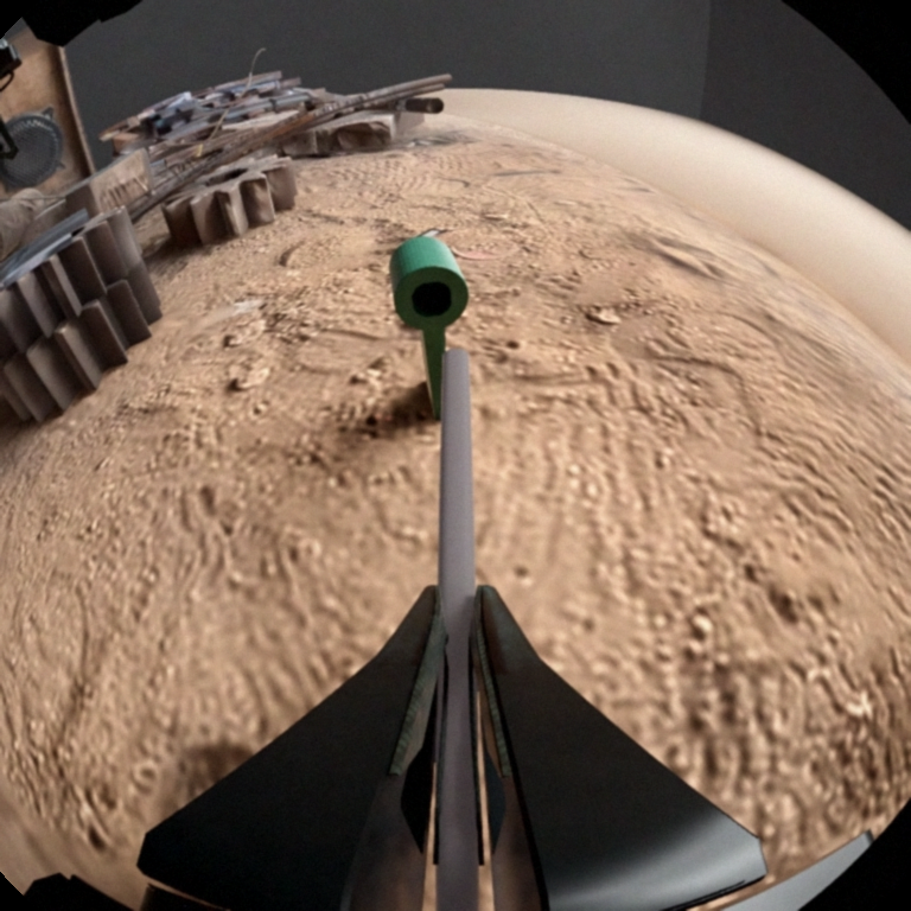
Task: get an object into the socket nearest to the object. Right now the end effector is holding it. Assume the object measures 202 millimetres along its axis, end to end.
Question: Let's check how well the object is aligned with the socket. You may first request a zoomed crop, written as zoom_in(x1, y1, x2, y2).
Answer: zoom_in(330, 220, 560, 450)
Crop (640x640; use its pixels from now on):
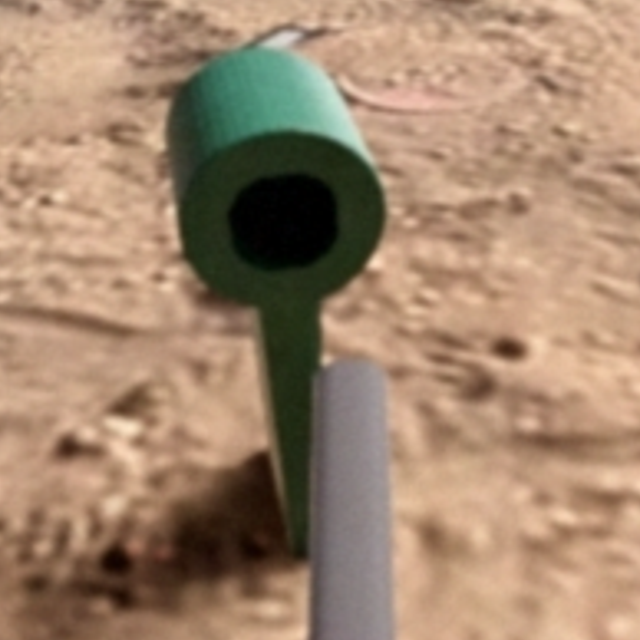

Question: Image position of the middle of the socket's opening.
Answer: (284, 223)

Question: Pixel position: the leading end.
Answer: (350, 387)

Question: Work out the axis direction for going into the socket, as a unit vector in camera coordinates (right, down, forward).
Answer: [-0.18, -0.75, 0.64]

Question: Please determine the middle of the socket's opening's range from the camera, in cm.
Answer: 16.7 cm

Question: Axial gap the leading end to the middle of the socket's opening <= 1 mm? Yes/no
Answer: No

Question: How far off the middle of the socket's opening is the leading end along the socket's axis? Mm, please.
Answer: 24.6 mm

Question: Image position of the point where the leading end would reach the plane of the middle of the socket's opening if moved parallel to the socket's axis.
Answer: (319, 289)

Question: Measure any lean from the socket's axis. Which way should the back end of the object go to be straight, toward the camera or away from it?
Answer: Toward the camera, by 3°.

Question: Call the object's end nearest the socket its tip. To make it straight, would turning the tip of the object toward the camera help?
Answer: No

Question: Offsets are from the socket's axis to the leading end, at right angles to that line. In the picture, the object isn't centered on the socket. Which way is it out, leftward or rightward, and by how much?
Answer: Rightward, 1.9 mm

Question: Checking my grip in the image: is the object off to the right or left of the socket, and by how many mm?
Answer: Right, 1.9 mm

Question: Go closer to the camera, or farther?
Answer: Closer.

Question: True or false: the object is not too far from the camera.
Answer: False

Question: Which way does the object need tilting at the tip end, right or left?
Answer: Left

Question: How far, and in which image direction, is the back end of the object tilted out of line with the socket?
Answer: 11° to the left

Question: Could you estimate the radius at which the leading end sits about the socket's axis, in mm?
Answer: 12.4 mm
